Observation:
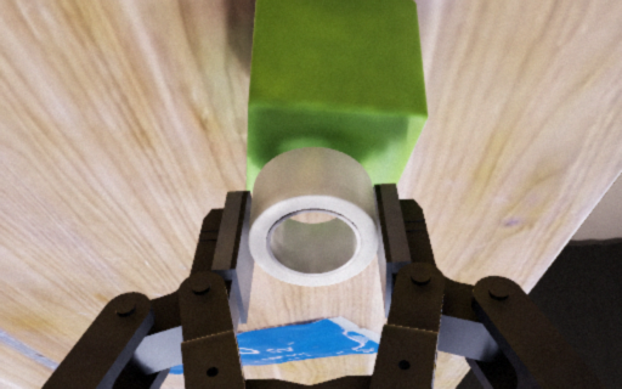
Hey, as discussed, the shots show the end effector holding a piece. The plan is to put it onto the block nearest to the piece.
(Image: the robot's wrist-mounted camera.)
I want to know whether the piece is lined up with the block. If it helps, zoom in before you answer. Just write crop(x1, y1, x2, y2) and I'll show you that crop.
crop(140, 0, 510, 370)
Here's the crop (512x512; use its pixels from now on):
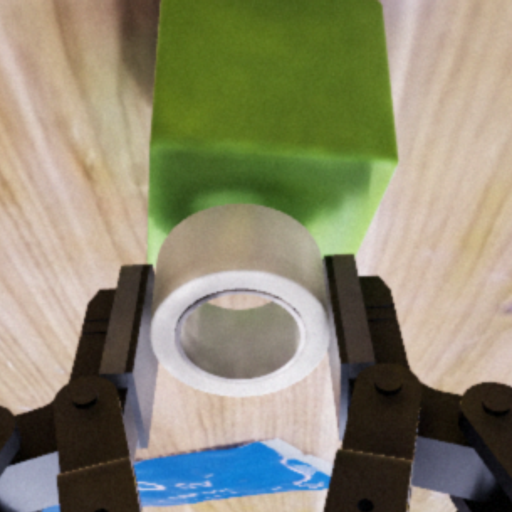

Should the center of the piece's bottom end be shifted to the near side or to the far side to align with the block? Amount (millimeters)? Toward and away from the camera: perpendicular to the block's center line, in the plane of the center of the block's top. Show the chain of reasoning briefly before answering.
Leading end at (239, 269), block at (260, 221)
Gap along the axis ≈ 11.7 mm
Pushed straight on, it lands at (239, 227)
Its miss has a component of 5.9 px to the far side
Scale that way ≈ 2.2 px/mm
Offset = 5.9 / 2.2 = 2.7 mm
=> Near side, 2.7 mm

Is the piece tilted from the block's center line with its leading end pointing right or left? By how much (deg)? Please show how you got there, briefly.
Leading end at (239, 269)
20 mm back along its center line: (240, 328)
If it were straight, that would be at (238, 346)
The difference has a component of 1.7 px right
At about 4.46 px/mm, that's 1.7 / 4.46 = 0.4 mm
Its rear end leans asin(0.4 / 20) = 1° that way, so its leading end points left
=> Left, 1°

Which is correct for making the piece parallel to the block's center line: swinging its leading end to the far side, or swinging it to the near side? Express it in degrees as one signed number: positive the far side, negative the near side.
-20
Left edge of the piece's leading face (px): (156, 270)
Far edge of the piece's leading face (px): (240, 328)
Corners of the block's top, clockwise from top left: (149, 144), (401, 163), (347, 281), (146, 268)
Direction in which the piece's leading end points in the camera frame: [-0.01, -0.66, 0.75]
